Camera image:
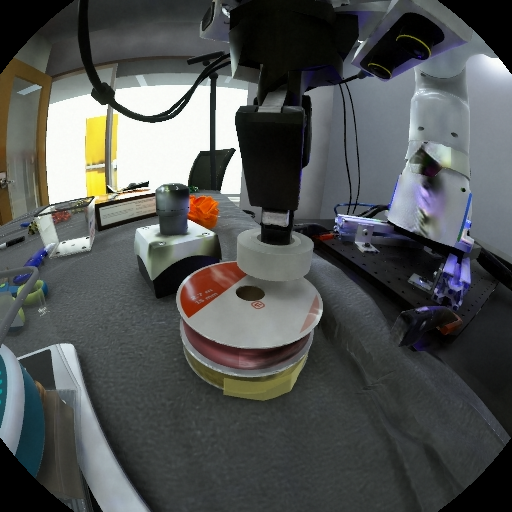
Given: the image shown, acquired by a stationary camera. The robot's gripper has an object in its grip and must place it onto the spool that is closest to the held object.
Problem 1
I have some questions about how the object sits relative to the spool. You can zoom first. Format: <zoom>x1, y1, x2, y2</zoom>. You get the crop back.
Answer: <zoom>120, 120, 390, 390</zoom>
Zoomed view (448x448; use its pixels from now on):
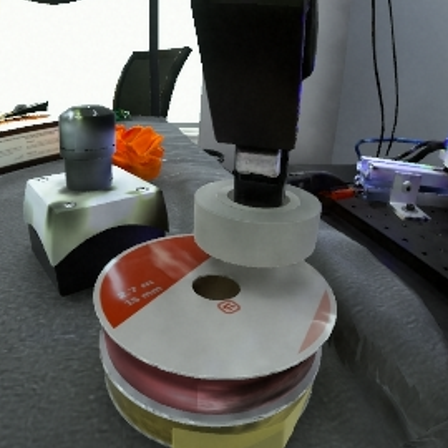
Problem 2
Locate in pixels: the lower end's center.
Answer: (254, 237)
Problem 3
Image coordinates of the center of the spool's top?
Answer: (216, 285)
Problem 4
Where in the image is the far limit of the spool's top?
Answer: (225, 233)
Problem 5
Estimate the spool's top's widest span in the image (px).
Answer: 244
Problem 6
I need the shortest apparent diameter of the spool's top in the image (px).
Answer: 143
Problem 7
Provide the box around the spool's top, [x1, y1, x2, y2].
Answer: [92, 232, 336, 377]
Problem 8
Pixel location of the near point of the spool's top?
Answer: (199, 376)
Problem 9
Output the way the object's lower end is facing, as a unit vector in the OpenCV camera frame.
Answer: [-0.05, 0.91, 0.41]
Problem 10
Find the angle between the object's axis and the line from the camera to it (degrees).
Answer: 65
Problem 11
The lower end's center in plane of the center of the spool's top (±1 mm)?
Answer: No
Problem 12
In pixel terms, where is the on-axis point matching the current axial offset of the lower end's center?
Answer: (218, 258)
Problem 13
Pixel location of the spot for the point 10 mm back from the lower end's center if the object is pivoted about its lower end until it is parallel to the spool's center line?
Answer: (257, 216)
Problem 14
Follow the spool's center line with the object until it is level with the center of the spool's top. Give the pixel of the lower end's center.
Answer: (251, 261)
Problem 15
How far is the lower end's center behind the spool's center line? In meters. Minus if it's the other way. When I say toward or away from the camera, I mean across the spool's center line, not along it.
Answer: 0.0227
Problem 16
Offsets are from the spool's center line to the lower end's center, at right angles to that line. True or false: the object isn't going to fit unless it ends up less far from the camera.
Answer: True
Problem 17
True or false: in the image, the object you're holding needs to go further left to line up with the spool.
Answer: True
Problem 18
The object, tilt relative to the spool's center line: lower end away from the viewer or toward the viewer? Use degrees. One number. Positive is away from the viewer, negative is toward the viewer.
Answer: 0
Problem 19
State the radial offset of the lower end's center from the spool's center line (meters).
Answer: 0.0268
